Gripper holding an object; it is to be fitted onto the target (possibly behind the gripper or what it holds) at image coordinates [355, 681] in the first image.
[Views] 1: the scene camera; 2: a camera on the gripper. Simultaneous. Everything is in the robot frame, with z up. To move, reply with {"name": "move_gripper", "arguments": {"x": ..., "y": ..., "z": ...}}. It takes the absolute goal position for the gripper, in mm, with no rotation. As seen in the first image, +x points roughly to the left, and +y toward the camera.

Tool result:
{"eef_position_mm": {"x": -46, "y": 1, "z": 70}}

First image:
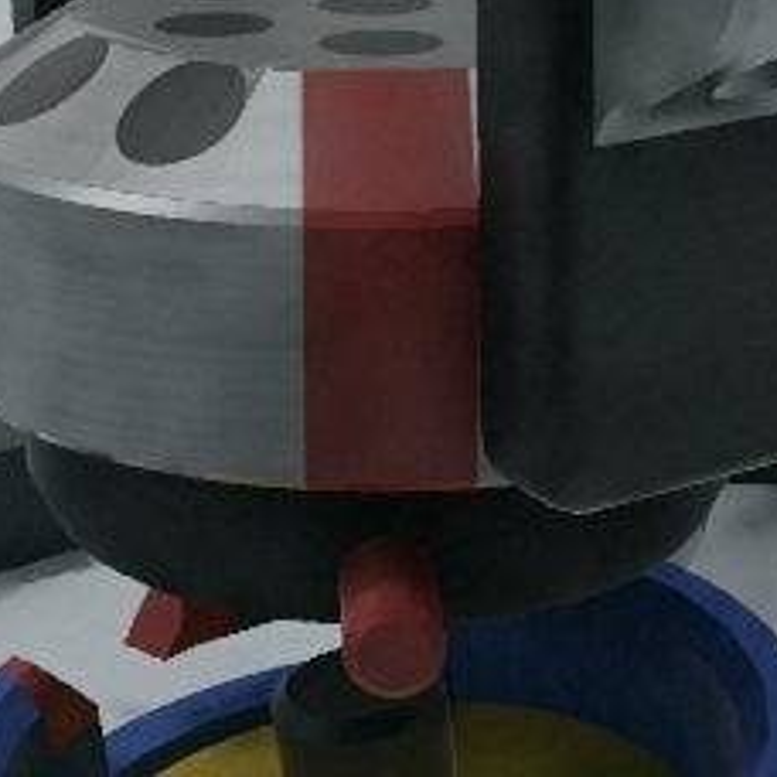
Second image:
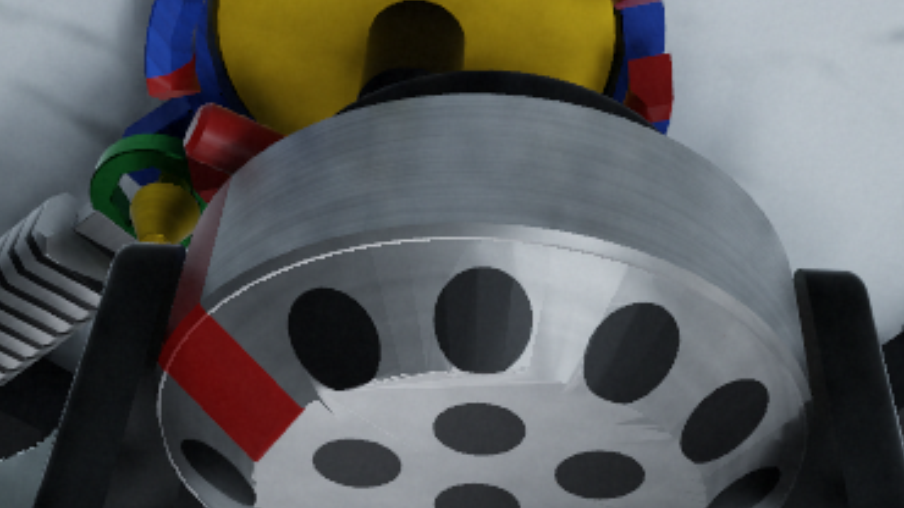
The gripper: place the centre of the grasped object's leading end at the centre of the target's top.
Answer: {"name": "move_gripper", "arguments": {"x": -42, "y": 14, "z": 62}}
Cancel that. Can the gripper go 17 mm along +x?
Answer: {"name": "move_gripper", "arguments": {"x": -29, "y": 1, "z": 70}}
